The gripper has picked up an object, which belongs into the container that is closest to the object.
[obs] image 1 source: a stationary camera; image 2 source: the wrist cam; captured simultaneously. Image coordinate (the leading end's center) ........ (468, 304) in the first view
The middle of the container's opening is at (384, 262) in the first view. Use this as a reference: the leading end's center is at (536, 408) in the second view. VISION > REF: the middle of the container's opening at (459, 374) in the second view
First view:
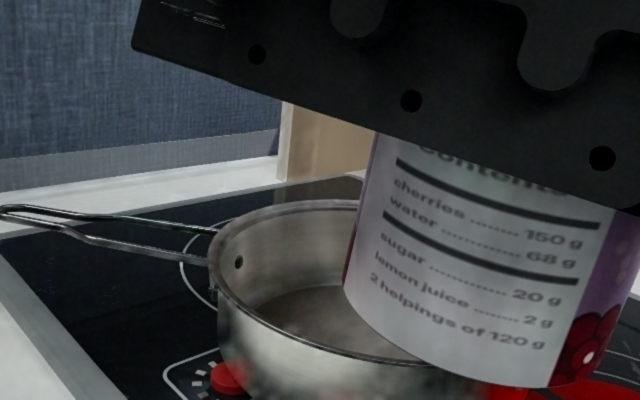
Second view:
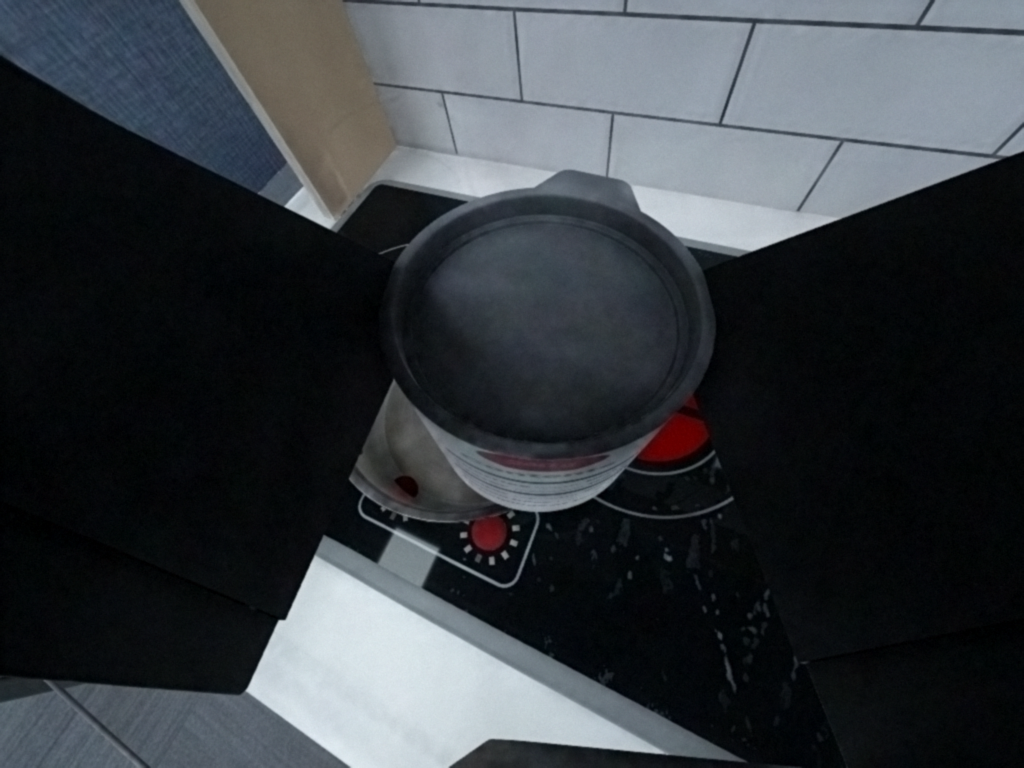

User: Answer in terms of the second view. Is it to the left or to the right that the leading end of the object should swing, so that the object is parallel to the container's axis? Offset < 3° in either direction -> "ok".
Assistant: right
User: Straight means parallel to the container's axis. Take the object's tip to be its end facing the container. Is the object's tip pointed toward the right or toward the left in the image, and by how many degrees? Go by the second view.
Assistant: Toward the left, 5°
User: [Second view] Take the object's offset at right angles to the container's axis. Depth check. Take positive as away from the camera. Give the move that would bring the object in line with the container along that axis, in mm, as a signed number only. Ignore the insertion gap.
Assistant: +23
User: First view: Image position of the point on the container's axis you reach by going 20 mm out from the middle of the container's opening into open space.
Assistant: (395, 196)
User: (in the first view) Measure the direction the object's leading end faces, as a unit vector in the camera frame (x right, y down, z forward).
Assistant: [-0.19, 0.91, 0.37]
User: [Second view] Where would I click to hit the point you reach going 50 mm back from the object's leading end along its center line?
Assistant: (542, 311)
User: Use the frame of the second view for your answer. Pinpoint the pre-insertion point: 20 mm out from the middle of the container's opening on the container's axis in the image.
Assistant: (444, 343)
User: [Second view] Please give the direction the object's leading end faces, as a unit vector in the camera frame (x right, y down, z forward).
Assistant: [0.03, 0.45, 0.89]
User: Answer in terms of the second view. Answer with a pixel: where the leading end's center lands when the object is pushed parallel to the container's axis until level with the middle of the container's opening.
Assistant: (537, 411)
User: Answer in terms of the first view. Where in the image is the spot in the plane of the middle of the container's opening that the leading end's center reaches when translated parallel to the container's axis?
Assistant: (466, 314)
